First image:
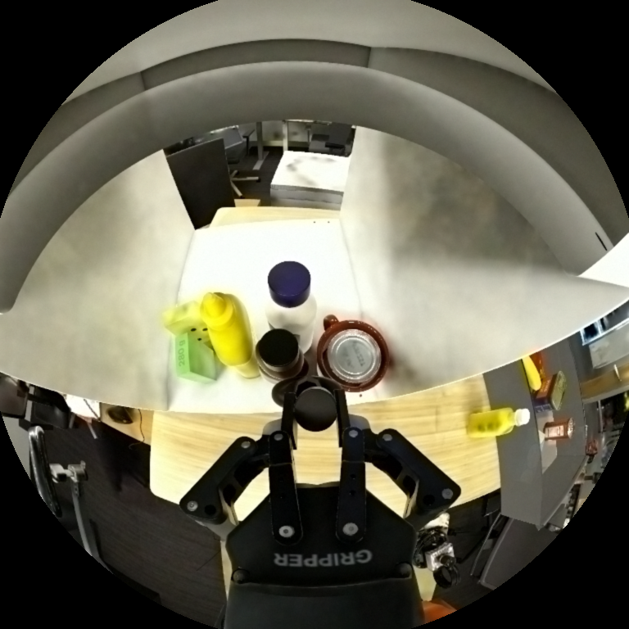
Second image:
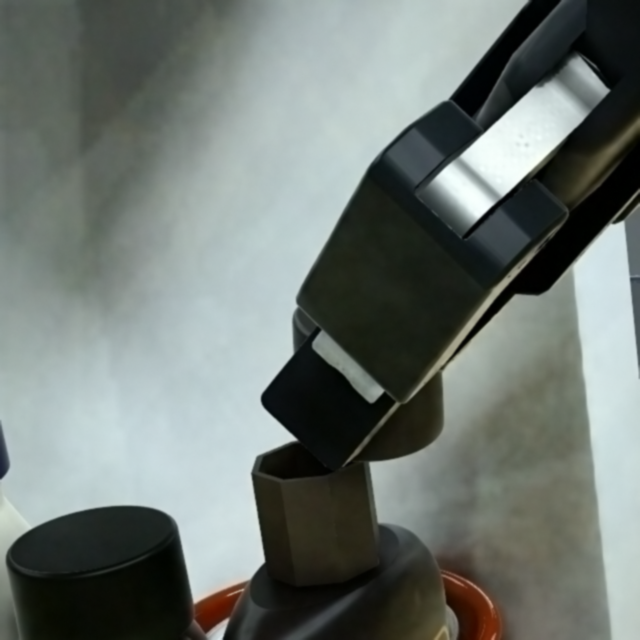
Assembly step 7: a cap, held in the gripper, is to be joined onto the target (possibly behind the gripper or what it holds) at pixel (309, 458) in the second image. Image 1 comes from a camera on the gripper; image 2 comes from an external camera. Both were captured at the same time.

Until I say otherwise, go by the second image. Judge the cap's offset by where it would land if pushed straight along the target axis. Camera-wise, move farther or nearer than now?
Farther

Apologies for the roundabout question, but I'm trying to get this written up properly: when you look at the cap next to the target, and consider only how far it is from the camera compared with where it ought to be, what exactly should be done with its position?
Move it farther from the camera

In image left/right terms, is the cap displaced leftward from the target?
No

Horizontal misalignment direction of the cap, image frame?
right

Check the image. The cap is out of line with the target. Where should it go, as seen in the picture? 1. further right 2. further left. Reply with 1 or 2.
2

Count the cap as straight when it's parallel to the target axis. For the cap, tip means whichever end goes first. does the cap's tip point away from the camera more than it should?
yes

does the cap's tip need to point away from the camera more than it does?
no

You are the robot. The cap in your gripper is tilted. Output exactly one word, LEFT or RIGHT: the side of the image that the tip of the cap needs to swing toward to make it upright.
RIGHT

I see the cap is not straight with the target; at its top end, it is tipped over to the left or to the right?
It is tipped to the right.

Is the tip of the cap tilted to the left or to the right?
The tip is tilted to the left.
